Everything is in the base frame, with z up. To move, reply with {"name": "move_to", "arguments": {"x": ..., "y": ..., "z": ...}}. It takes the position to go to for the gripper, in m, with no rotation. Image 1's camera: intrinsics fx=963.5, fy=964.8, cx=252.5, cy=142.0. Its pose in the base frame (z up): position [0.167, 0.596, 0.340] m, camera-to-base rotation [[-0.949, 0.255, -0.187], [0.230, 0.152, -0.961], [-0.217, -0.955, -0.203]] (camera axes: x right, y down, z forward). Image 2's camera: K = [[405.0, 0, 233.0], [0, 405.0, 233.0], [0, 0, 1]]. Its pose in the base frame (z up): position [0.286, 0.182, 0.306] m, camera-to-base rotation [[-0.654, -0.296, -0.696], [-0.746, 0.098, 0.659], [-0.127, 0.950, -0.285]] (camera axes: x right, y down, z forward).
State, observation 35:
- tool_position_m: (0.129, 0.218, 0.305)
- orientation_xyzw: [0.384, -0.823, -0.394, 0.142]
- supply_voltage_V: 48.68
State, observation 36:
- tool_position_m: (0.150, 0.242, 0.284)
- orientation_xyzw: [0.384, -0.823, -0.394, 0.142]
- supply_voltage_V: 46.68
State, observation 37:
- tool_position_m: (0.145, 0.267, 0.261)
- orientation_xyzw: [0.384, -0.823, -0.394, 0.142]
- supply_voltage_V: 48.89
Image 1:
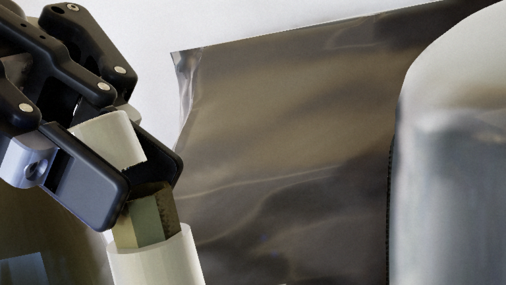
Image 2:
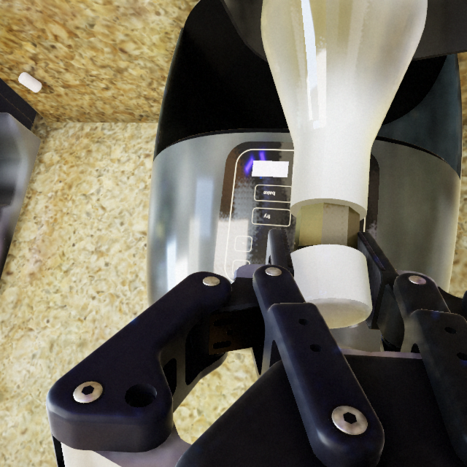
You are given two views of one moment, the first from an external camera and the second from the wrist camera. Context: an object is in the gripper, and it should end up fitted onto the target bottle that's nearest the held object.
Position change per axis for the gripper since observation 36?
(-0.005, 0.025, -0.023)

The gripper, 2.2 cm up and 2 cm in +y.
{"name": "move_to", "arguments": {"x": 0.145, "y": 0.287, "z": 0.283}}

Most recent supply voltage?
48.89 V
